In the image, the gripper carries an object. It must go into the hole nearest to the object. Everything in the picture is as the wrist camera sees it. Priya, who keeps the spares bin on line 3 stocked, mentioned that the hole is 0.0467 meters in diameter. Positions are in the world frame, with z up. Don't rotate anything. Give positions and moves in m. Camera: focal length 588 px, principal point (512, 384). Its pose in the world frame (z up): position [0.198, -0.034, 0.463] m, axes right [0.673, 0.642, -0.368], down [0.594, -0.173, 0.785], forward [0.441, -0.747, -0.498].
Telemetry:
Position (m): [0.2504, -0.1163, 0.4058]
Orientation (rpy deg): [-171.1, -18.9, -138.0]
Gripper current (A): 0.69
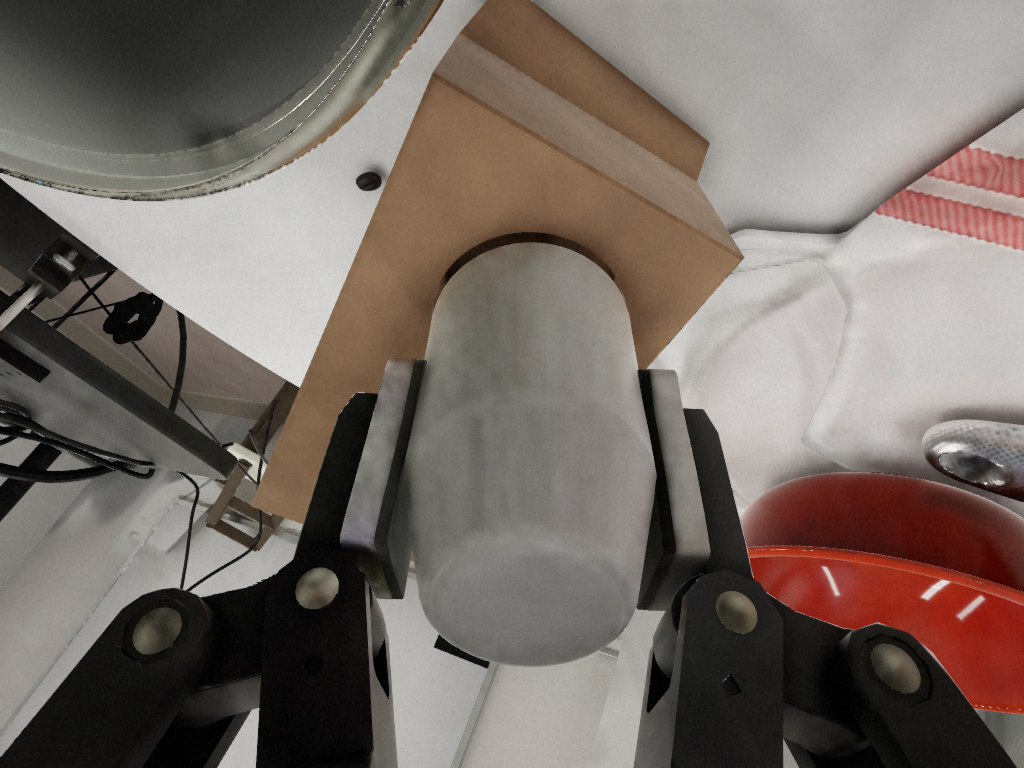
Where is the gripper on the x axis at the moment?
0.2504 m
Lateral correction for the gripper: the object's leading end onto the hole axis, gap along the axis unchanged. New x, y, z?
[0.2521, -0.1181, 0.4067]
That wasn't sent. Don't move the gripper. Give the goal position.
[0.2504, -0.1163, 0.4058]
